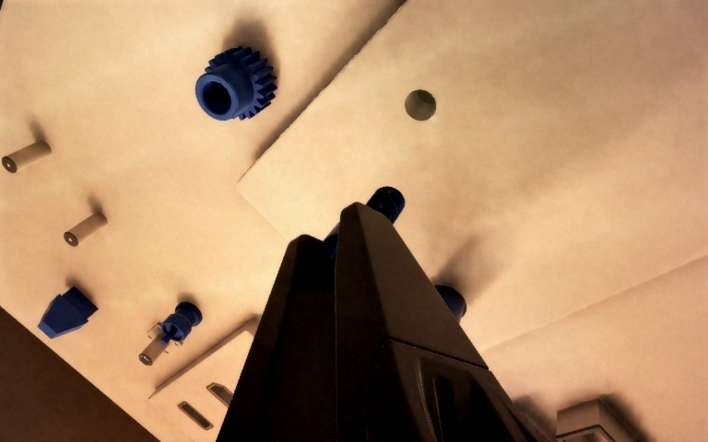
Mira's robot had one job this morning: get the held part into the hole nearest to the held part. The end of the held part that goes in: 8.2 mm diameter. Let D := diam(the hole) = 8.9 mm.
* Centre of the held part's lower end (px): [389, 200]
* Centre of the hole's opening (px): [420, 105]
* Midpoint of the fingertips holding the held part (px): [337, 230]
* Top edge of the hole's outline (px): [421, 89]
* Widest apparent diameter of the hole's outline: 31 px
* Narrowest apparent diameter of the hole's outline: 30 px
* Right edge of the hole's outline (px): [435, 107]
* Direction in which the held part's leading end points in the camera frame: [0.38, -0.48, 0.79]
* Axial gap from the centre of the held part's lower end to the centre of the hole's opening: 31.5 mm
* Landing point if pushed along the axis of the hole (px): [419, 149]
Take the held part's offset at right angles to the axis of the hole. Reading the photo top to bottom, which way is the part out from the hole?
Toward the bottom
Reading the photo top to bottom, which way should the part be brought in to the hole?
Toward the top
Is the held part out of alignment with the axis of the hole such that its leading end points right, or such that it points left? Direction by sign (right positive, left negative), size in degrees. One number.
3
